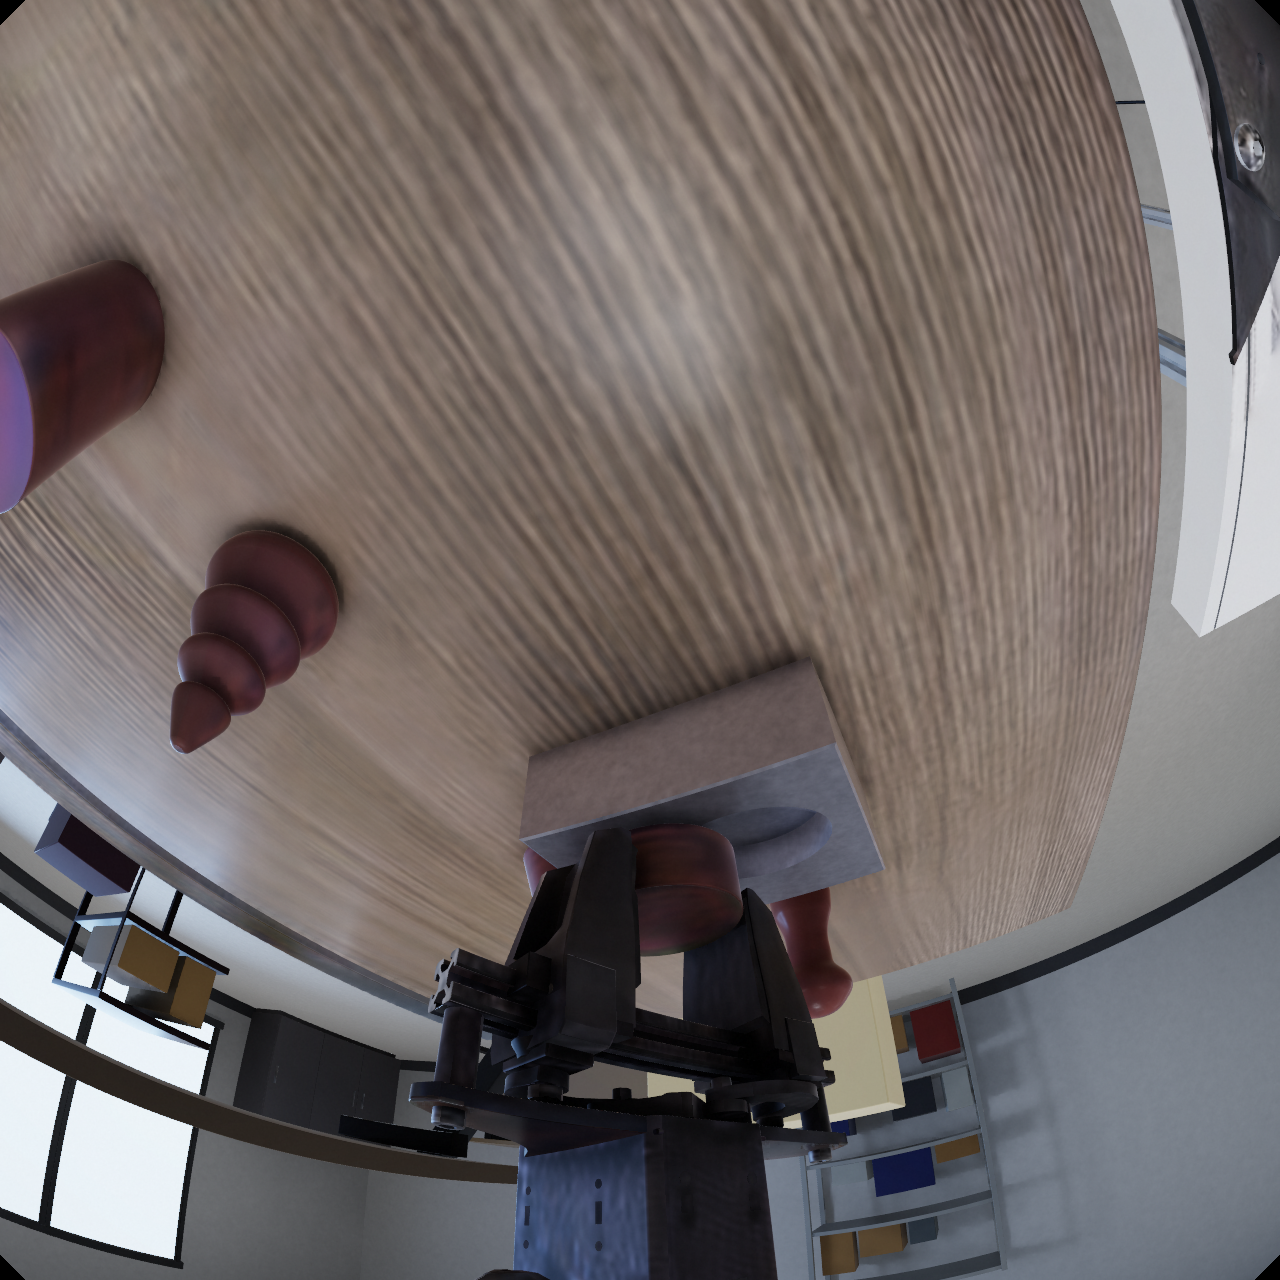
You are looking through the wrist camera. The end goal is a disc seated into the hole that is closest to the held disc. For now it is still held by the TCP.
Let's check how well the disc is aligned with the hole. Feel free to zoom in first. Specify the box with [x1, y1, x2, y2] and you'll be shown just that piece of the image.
[340, 610, 940, 1210]
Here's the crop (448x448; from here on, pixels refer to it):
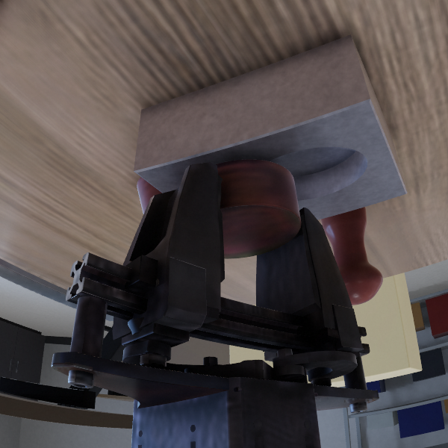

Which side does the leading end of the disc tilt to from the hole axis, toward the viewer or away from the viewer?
away

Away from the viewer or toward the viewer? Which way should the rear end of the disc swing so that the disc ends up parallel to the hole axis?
away

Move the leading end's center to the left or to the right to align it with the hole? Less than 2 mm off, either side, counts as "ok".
right

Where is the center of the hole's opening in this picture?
(307, 176)

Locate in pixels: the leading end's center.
(236, 190)

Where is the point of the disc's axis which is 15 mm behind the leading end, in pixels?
(237, 227)

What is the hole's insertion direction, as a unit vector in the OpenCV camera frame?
[-0.01, -0.65, 0.76]

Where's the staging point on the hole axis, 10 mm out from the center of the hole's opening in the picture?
(310, 201)

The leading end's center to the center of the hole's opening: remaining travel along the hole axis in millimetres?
3.8 mm

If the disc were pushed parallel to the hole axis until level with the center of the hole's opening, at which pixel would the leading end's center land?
(235, 181)

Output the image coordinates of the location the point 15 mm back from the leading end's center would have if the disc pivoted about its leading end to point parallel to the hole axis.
(237, 229)
